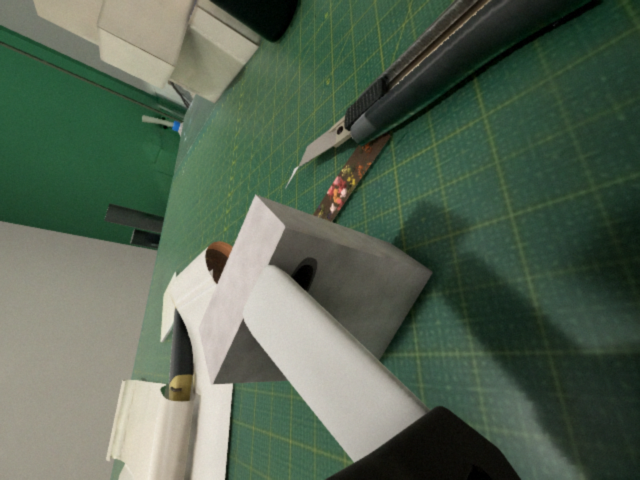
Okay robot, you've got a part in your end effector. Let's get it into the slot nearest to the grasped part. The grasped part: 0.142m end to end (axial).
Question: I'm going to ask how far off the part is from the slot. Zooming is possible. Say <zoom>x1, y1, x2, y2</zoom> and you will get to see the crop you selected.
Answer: <zoom>110, 150, 440, 480</zoom>
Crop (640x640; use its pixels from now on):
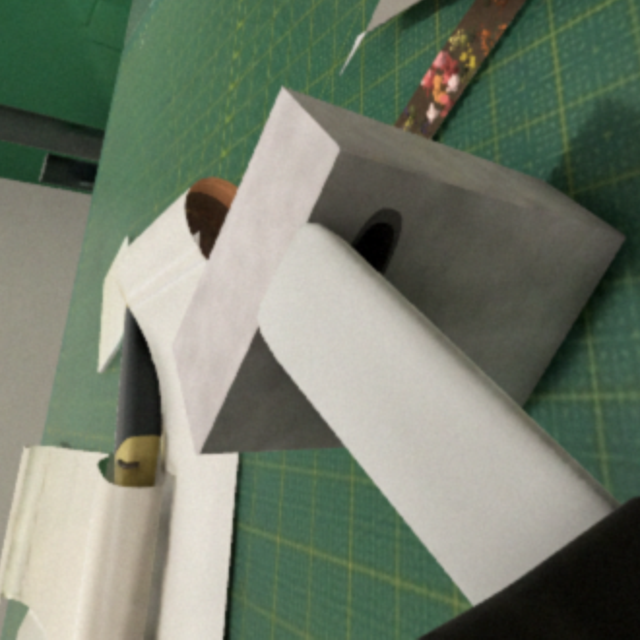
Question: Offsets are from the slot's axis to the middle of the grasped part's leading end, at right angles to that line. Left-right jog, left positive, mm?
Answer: -9 mm
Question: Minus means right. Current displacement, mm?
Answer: 9 mm
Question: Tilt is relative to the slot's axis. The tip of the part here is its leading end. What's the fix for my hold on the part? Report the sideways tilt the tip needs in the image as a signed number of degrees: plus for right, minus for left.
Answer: 11°
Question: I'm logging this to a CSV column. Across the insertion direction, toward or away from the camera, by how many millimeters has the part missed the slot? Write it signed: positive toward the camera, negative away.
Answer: 13
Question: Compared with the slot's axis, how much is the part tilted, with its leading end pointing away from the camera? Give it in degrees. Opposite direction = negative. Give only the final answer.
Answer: -20
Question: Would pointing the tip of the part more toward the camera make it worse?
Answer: Yes
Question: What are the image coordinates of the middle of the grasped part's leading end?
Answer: [279, 268]
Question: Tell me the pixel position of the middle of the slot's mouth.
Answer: [355, 286]
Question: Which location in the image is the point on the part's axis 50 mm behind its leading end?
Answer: [515, 527]
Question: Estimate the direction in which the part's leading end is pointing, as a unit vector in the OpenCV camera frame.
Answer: [-0.68, -0.55, 0.48]
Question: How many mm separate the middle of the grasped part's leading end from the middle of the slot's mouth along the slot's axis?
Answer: 1 mm
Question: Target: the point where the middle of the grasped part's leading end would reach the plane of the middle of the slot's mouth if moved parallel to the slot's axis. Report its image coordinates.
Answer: [277, 265]
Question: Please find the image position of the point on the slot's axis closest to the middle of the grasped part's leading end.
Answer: [356, 288]
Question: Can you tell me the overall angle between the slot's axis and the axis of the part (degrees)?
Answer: 22 degrees
